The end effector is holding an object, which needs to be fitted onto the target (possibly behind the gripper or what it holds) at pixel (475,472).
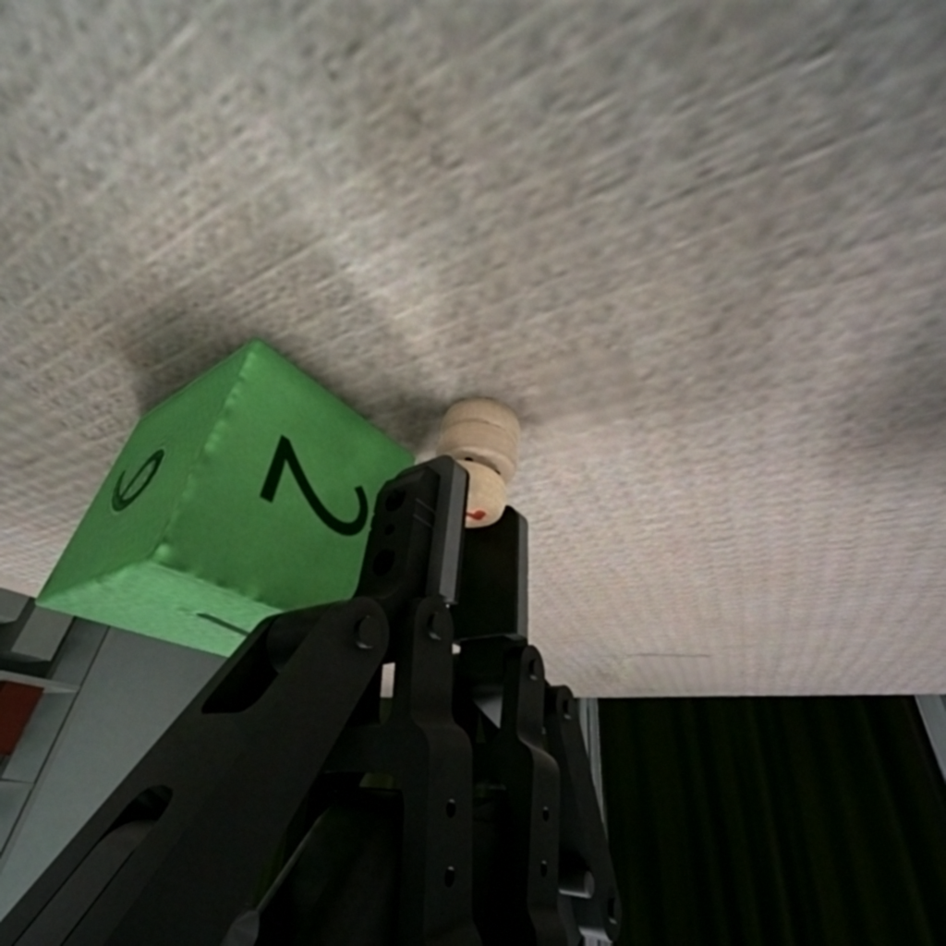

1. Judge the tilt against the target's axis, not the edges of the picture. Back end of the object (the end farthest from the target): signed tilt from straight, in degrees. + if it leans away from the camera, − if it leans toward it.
3°
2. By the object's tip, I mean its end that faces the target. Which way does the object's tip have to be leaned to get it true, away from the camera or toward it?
Away
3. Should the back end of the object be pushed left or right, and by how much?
Right, 3°
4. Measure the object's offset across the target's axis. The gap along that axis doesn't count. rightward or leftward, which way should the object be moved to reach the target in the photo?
rightward
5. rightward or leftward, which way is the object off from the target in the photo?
leftward
